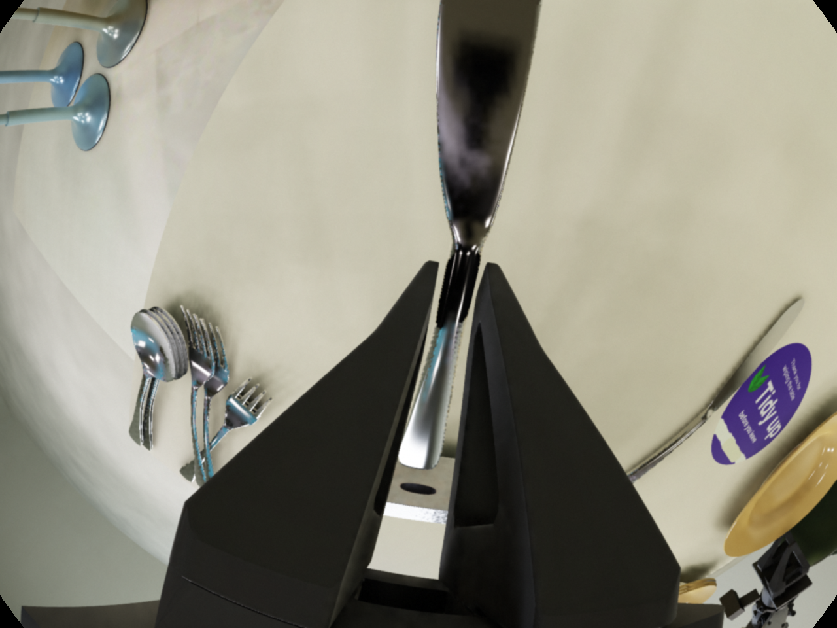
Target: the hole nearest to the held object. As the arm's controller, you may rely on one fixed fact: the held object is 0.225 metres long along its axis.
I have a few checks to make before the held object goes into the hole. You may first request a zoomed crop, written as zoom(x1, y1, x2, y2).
zoom(330, 390, 470, 530)
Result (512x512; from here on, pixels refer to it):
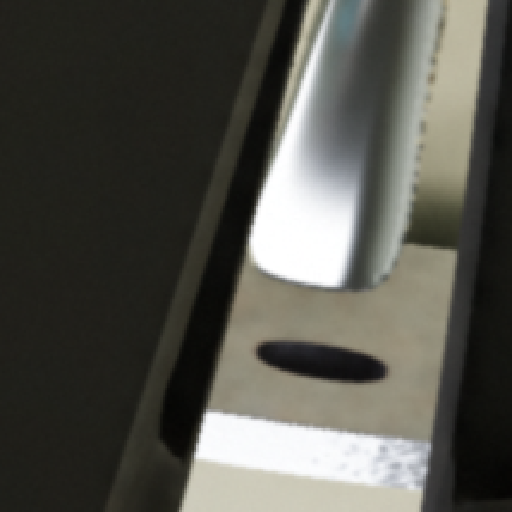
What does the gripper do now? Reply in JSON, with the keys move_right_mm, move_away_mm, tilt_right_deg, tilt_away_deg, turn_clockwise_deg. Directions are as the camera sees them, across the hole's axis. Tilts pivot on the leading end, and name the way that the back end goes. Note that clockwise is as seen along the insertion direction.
{"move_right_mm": 4.0, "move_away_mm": 3.1, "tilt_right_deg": 0, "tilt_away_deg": -1, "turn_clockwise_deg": 0}
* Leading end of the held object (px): (313, 283)
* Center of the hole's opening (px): (321, 361)
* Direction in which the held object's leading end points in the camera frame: [-0.11, 0.78, 0.62]
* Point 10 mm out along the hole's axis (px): (329, 336)
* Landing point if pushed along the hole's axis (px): (290, 372)
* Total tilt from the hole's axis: 1°
